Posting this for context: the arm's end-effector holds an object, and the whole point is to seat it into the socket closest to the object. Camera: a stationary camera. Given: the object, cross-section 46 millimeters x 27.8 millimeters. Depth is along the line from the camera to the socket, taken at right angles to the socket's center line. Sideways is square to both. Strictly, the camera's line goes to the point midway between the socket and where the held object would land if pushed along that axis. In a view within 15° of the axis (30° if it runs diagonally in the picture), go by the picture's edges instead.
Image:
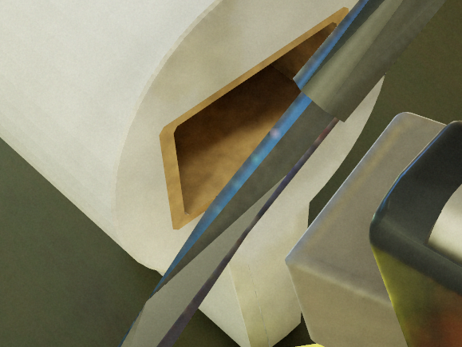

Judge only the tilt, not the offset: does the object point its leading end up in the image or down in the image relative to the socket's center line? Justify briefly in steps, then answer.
Leading end at (353, 223)
10 mm back along its center line: (392, 238)
If it were straight, that would be at (386, 249)
The difference has a component of 12.4 px up in the image
At about 4.8 px/mm, that's 12.4 / 4.8 = 2.6 mm
Its tail end leans asin(2.6 / 10) = 15° that way, so its leading end points down in the image
=> Down

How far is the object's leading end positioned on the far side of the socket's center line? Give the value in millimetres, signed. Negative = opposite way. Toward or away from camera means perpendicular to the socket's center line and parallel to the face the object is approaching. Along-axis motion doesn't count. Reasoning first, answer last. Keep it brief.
Leading end at (353, 223), socket at (260, 119)
Gap along the axis ≈ 32.3 mm
Pushed straight in, it lands at (252, 143)
Its miss has a component of 8.4 px away from the camera
Scale that way ≈ 2.43 px/mm
Offset = 8.4 / 2.43 = 3.5 mm
=> 3.5

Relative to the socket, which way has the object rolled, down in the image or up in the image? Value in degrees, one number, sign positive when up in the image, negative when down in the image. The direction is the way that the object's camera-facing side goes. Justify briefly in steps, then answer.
Across its leading end, its midline runs from (293, 300) to (409, 149)
Matched to the socket, that would run from (291, 293) to (410, 157)
So it's rolled about 6° down in the image
=> -6
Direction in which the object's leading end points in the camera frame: [-0.77, -0.29, 0.57]
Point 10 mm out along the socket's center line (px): (291, 142)
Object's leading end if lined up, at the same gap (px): (362, 198)
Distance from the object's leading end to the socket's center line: 6.4 mm
